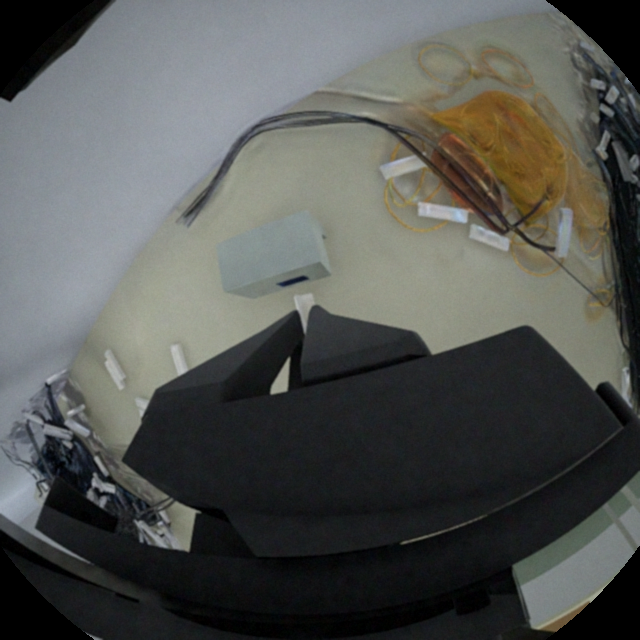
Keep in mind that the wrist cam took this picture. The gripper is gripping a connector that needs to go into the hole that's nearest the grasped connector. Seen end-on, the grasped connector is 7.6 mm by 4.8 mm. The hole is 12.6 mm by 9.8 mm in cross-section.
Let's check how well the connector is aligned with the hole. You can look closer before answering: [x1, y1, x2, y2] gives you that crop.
[250, 240, 350, 340]
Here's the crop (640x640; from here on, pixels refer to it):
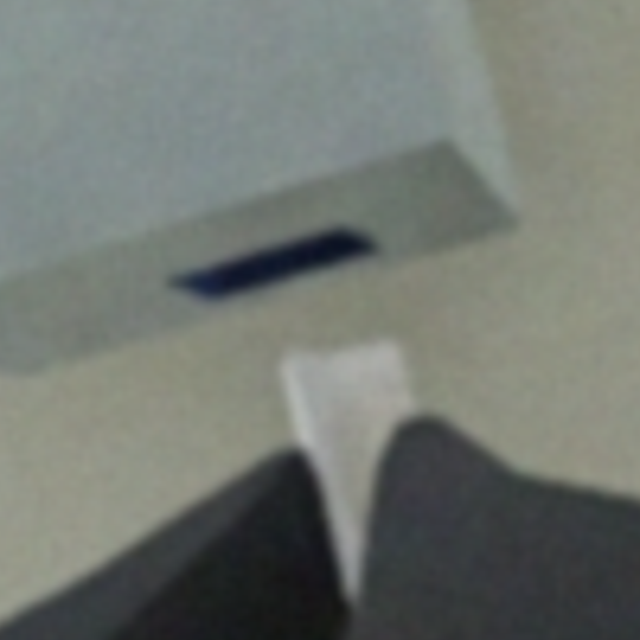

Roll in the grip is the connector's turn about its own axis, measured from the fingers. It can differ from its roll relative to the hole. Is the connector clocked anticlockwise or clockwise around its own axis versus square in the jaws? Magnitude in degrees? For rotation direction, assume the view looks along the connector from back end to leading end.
Can't tell exactly from this view: somewhere between 39 degrees clockwise and 11 degrees clockwise. A closer look or another angle would help.

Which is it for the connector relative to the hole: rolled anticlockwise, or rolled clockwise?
clockwise

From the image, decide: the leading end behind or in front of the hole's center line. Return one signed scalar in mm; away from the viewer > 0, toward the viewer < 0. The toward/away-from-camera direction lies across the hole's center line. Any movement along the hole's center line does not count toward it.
-1.6
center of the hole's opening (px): (277, 265)
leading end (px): (338, 347)
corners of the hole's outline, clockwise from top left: (171, 279), (342, 227), (377, 252), (217, 300)
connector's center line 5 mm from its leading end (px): (355, 417)
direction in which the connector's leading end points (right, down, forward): [-0.24, -0.97, 0.07]
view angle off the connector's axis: 80 degrees
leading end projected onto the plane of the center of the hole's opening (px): (314, 250)
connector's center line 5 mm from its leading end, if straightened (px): (354, 417)
